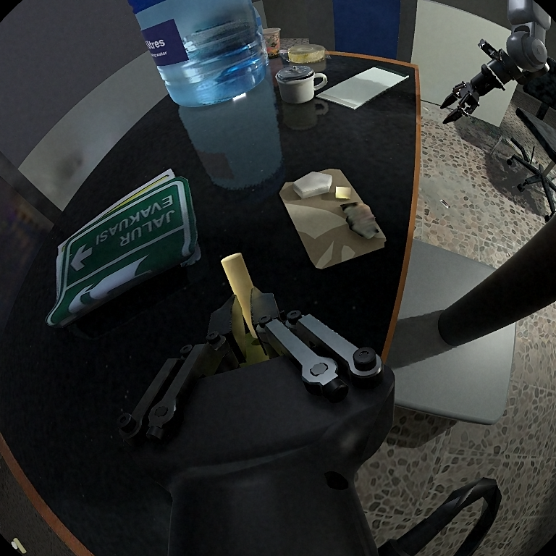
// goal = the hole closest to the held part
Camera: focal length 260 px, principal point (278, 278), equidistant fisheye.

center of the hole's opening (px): (263, 339)
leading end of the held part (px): (261, 332)
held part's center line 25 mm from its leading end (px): (248, 302)
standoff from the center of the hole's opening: 6.8 mm
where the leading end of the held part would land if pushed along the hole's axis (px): (264, 340)
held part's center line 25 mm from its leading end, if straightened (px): (248, 299)
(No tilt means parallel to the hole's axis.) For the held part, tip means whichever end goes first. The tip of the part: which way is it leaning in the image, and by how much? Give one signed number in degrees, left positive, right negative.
-1.6°
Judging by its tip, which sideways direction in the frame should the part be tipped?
Left
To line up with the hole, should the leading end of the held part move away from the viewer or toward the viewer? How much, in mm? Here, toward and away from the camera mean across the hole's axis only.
Hard to tell from this view: somewhere between 4.0 mm toward and 6.0 mm away. I'd look again from closer, or from another side.
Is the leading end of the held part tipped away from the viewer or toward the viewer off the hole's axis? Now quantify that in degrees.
12.9 deg away
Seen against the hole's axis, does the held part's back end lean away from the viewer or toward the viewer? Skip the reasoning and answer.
toward
